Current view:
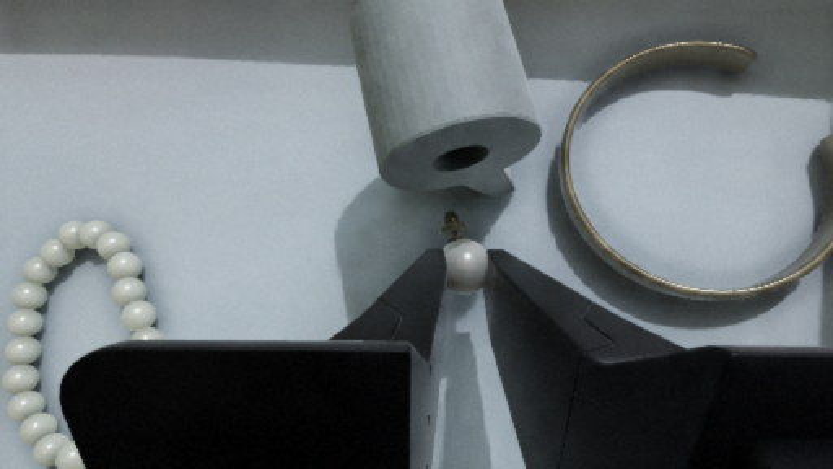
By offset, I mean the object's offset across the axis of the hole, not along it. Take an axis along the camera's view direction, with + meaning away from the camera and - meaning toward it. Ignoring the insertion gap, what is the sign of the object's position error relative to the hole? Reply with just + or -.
+

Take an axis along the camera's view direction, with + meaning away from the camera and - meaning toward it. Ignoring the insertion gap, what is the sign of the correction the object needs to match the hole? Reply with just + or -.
-

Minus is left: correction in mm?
5.5 mm

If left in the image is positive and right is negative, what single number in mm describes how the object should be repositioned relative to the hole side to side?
-5.5 mm

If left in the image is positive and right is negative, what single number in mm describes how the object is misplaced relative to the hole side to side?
+5.5 mm

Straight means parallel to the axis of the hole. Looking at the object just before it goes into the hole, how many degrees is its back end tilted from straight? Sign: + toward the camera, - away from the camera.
+4°

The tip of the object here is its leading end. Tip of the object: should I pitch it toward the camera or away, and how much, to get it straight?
Toward, 4°
